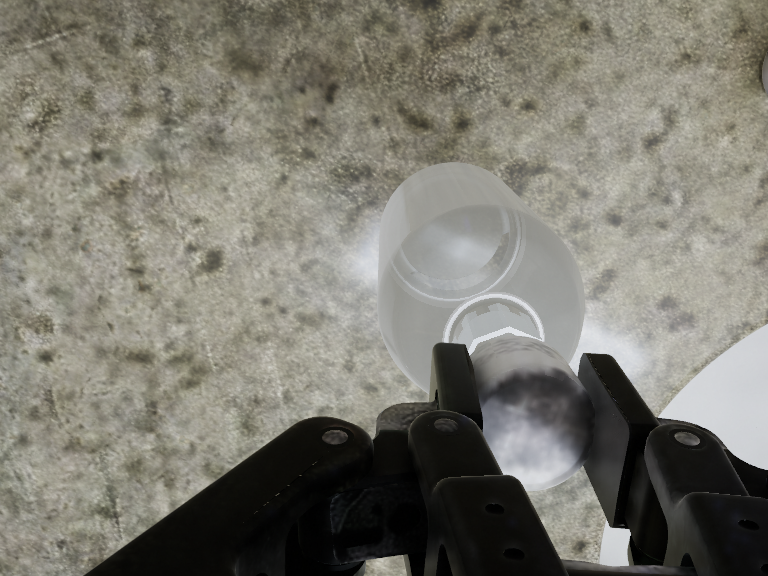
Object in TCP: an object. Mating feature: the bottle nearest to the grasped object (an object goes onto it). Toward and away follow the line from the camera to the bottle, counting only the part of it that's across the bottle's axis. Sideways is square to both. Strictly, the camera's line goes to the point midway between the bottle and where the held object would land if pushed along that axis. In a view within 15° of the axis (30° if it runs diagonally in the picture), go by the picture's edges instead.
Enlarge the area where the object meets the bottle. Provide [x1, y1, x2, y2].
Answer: [440, 270, 640, 470]
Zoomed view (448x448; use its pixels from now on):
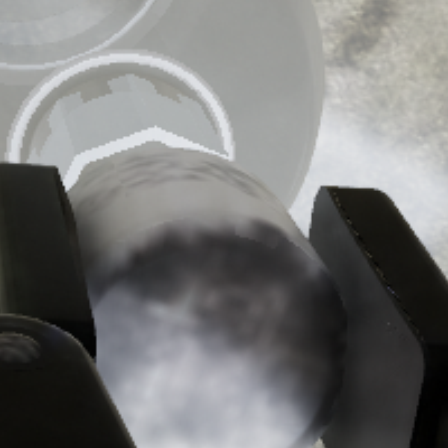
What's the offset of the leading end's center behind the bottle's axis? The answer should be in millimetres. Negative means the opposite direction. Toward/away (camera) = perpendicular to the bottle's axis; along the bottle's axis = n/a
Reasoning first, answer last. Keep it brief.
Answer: Leading end at (166, 277), bottle at (147, 228)
Gap along the axis ≈ 7.4 mm
Pushed straight on, it lands at (155, 250)
Its miss has a component of 23.4 px away from the viewer
Scale that way ≈ 8.49 px/mm
Offset = 23.4 / 8.49 = 2.8 mm
Answer: +2.8
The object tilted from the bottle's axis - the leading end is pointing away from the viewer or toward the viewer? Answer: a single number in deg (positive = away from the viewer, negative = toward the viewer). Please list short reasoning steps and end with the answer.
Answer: Leading end at (166, 277)
20 mm back along its center line: (199, 356)
If it were straight, that would be at (200, 365)
The difference has a component of 9.2 px toward the viewer
At about 9.71 px/mm, that's 9.2 / 9.71 = 0.9 mm
Its back end leans asin(0.9 / 20) = 3° that way, so its leading end points away from the viewer
Answer: +3
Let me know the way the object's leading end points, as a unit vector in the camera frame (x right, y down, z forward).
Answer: [0.01, -0.22, 0.97]
